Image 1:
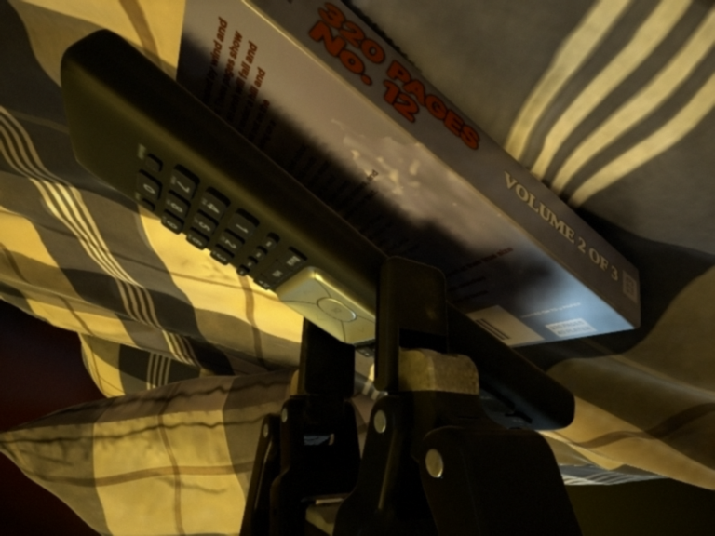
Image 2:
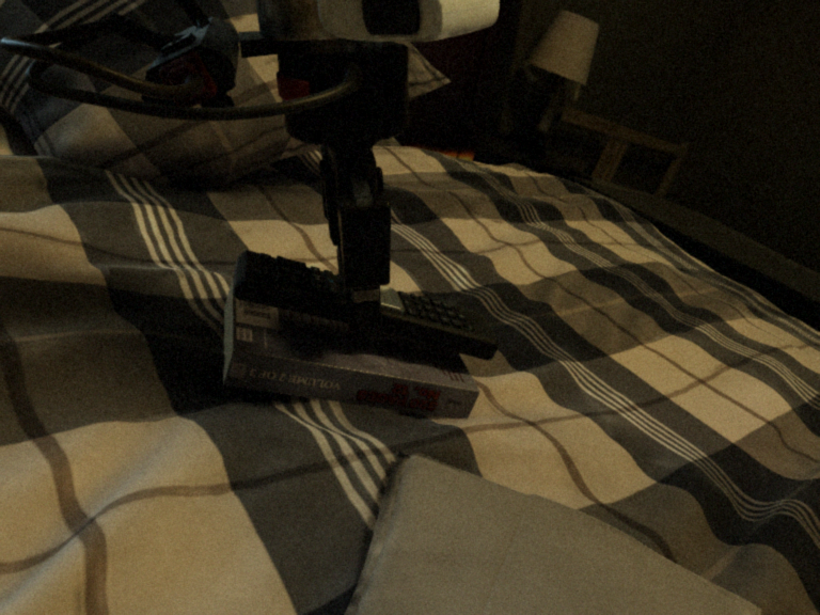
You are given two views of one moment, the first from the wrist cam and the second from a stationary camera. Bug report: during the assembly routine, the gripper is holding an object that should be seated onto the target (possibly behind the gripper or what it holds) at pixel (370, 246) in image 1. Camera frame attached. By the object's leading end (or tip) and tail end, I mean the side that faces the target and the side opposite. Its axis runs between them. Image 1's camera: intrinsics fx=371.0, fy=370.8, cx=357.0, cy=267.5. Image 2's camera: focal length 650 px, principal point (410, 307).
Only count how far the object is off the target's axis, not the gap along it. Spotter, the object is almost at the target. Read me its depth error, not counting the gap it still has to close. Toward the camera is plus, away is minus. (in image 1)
+7.3 mm
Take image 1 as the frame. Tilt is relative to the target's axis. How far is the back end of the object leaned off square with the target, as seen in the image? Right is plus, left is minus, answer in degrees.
-1.7°
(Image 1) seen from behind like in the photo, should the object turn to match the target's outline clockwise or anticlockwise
anticlockwise
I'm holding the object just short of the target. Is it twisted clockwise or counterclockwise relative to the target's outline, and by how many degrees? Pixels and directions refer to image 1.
Clockwise, 2.0 degrees.
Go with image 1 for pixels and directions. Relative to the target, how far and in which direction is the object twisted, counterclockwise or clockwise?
It's twisted 2.0° clockwise.
